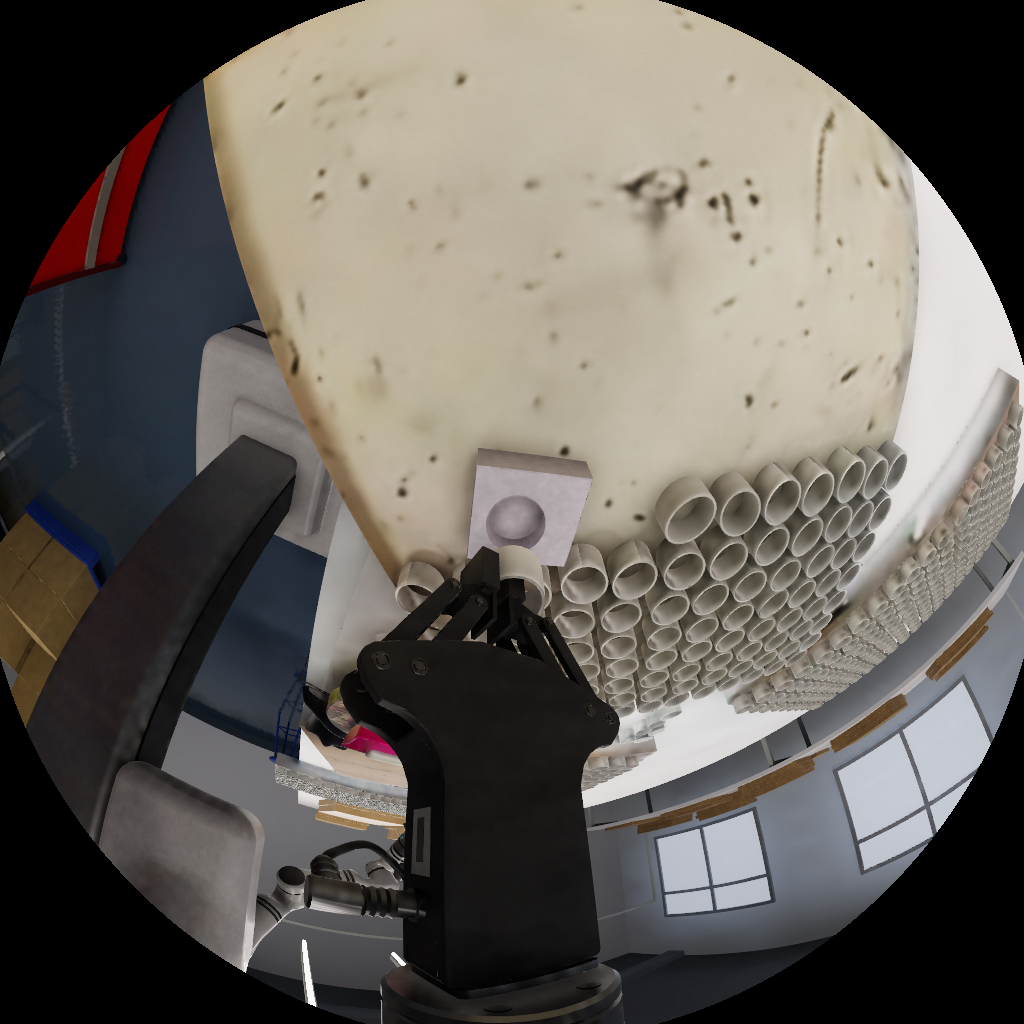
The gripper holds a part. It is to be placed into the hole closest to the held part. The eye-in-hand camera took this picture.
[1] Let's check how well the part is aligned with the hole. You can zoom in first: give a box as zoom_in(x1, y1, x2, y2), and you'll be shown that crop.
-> zoom_in(400, 480, 590, 670)
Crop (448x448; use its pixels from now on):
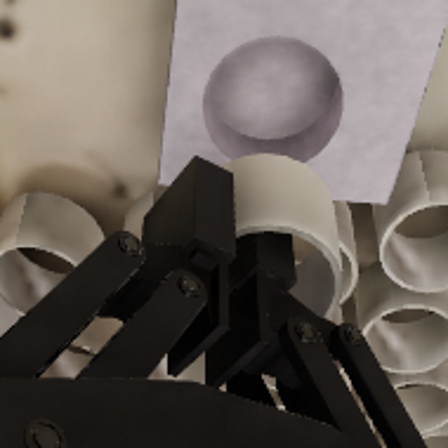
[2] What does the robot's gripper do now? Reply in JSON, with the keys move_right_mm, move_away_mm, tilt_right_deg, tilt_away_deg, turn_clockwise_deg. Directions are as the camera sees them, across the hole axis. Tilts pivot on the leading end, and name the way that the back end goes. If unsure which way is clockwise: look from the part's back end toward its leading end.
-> {"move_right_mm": 3.2, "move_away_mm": -7.6, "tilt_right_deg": 0, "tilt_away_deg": 1, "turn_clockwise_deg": 0}
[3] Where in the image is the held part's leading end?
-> [261, 220]
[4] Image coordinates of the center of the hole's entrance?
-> [273, 108]
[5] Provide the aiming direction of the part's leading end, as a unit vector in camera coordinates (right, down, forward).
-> [-0.03, -0.59, 0.81]
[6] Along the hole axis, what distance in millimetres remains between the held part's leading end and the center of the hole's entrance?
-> 24.3 mm
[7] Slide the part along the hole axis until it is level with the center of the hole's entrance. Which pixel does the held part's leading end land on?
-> [258, 136]
